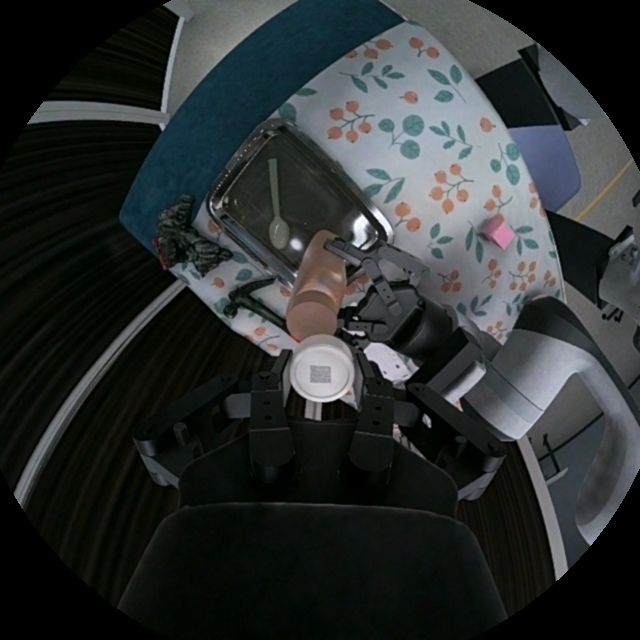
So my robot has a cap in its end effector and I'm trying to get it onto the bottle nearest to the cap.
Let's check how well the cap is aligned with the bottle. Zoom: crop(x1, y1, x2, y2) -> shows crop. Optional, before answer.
crop(220, 270, 360, 410)
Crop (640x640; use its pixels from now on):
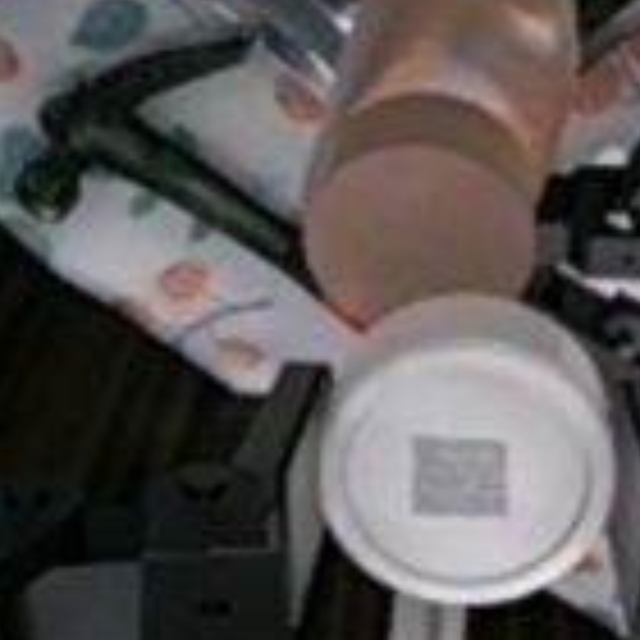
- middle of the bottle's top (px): [418, 248]
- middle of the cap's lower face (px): [467, 425]
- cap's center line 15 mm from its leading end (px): [466, 472]
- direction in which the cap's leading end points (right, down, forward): [0.02, -0.26, 0.96]
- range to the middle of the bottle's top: 17.5 cm
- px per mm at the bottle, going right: 6.3
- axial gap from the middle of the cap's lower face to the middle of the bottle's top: 24.6 mm
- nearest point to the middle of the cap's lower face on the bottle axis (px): [404, 349]
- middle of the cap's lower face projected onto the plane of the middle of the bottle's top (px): [474, 321]
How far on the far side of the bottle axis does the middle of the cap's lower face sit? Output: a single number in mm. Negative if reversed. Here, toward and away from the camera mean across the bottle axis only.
13.6
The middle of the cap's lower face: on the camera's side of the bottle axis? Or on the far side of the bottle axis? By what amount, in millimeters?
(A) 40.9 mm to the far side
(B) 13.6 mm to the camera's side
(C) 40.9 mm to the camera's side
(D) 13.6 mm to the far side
D
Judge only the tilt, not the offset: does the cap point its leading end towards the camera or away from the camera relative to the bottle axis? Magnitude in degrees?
away, 19°
